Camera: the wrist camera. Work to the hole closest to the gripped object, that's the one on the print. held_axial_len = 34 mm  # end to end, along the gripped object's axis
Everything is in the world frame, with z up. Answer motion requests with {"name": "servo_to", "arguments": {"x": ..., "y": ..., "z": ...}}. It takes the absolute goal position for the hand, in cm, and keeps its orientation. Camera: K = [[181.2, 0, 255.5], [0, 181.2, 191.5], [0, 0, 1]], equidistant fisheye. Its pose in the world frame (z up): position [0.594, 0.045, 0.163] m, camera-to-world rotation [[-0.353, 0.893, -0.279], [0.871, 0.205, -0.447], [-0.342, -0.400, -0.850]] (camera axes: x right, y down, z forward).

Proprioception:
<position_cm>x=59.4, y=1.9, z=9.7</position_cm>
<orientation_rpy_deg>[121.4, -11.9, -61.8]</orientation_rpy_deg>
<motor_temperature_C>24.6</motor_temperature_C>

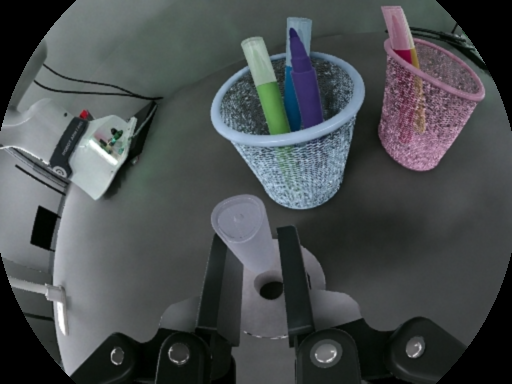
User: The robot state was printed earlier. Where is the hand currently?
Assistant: x=59.4, y=1.9, z=9.7

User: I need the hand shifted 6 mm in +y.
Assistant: {"name": "servo_to", "arguments": {"x": 59.4, "y": 2.5, "z": 9.7}}
